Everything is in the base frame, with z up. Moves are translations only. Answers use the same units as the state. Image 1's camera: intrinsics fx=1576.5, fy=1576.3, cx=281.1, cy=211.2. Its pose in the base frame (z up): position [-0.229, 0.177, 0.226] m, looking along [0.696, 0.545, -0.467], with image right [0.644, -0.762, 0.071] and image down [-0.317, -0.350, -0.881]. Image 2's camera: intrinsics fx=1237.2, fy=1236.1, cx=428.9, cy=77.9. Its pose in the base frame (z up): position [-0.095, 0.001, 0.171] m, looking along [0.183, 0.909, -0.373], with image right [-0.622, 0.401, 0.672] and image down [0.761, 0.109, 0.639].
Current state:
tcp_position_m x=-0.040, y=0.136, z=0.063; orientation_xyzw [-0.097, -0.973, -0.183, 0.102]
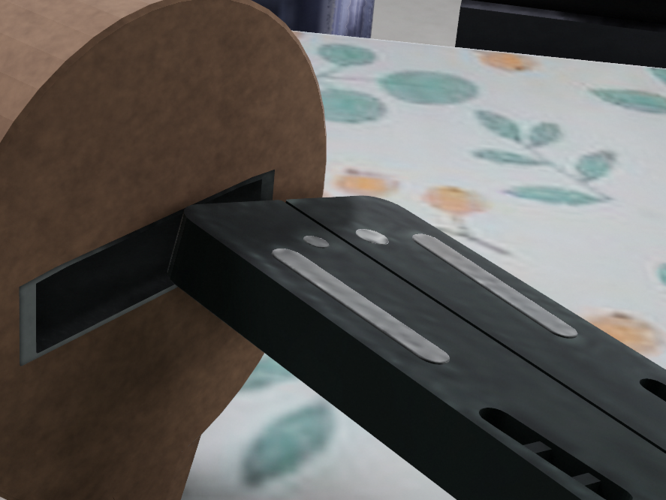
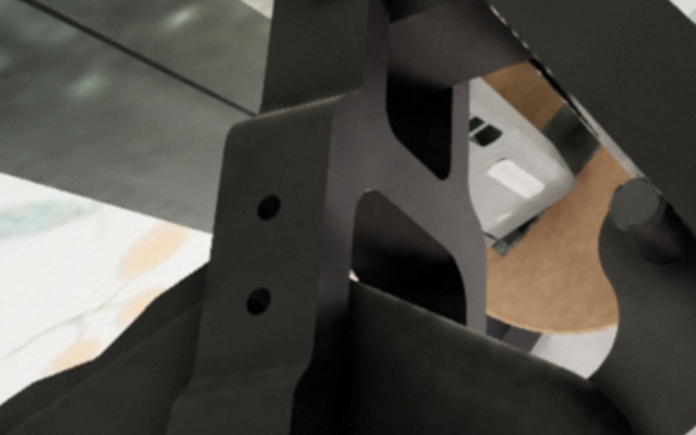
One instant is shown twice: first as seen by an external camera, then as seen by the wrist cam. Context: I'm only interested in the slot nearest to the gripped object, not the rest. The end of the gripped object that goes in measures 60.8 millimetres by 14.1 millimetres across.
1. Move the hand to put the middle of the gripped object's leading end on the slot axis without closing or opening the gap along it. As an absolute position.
x=-0.069, y=0.136, z=0.064
